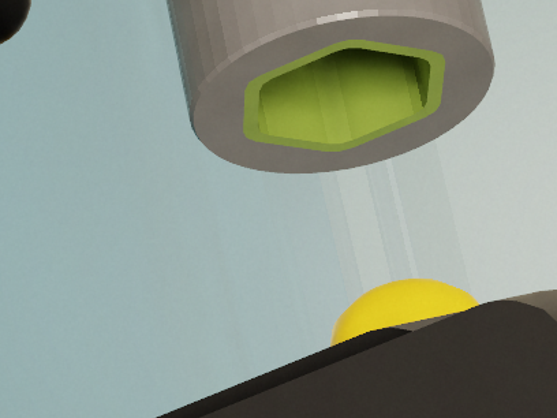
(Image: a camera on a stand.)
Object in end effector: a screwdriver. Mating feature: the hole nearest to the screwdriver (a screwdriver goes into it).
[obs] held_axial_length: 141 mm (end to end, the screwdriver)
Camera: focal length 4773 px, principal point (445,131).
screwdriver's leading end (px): (401,300)
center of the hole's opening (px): (343,96)
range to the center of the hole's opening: 49.4 cm
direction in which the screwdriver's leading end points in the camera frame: [-0.17, -0.83, 0.52]
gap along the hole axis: 25.0 mm
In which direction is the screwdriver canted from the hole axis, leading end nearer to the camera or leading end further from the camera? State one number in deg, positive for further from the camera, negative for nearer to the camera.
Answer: 3.2
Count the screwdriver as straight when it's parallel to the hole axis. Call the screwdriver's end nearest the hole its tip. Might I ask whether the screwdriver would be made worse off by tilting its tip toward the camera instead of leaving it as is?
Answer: No
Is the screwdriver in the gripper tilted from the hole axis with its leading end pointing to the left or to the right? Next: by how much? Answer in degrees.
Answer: right, 0.9°
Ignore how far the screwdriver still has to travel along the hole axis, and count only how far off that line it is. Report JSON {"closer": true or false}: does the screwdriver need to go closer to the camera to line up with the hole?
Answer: {"closer": false}
